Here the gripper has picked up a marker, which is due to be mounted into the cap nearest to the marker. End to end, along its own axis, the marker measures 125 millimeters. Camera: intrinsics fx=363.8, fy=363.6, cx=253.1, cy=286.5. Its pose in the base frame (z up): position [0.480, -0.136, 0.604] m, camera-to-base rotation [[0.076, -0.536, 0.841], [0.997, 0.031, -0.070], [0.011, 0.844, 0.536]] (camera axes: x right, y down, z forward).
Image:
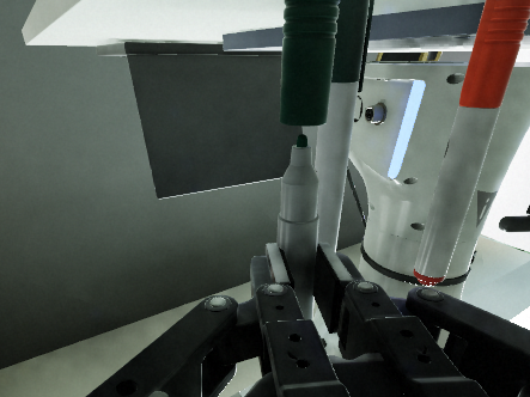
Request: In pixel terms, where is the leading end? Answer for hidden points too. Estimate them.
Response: [302, 134]
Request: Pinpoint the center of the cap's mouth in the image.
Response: [302, 122]
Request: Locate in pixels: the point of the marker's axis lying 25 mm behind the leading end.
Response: [299, 203]
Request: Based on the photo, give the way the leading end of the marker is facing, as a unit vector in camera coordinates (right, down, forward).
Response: [-0.02, -0.84, -0.53]
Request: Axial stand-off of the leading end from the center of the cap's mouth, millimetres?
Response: 4 mm
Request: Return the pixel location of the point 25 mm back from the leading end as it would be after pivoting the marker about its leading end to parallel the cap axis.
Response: [298, 203]
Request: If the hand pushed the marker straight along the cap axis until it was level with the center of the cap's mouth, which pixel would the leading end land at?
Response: [303, 121]
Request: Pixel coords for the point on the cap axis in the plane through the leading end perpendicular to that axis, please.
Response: [302, 135]
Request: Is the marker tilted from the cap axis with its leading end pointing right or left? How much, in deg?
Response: Left, 1 deg
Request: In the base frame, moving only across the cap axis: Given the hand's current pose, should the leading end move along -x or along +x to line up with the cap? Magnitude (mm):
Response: Hard to tell from this view: probably between 11 mm -x and 1 mm +x. I'd look again from closer, or from another side.
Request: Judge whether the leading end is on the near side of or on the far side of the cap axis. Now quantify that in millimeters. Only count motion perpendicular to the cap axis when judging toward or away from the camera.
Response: Can't tell exactly from this view: somewhere between 5 mm to the near side and 6 mm to the far side. A closer look or another angle would help.
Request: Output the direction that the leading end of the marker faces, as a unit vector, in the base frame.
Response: [0.00, -0.01, -1.00]
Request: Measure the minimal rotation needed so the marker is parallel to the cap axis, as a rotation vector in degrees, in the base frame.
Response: [1, 0, 0]
